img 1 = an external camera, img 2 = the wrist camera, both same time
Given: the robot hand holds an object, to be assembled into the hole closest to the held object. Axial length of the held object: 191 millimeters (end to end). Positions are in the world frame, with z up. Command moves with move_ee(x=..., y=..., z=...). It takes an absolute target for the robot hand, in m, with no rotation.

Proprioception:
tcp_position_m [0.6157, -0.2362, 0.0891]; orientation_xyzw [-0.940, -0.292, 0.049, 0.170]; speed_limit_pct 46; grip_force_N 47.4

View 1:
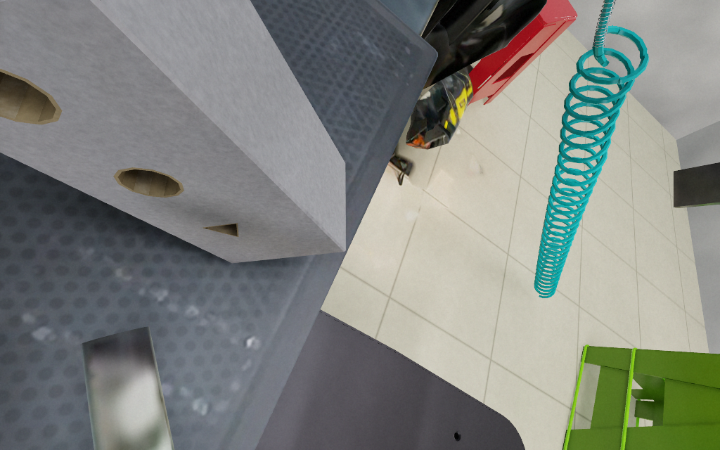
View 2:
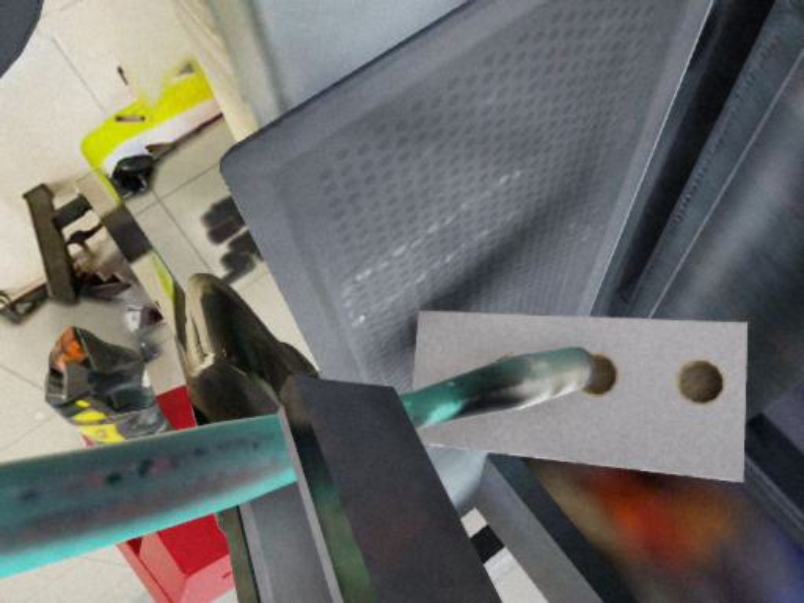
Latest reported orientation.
[-0.940, -0.292, 0.049, 0.170]

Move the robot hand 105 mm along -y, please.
move_ee(x=0.6157, y=-0.3412, z=0.0891)
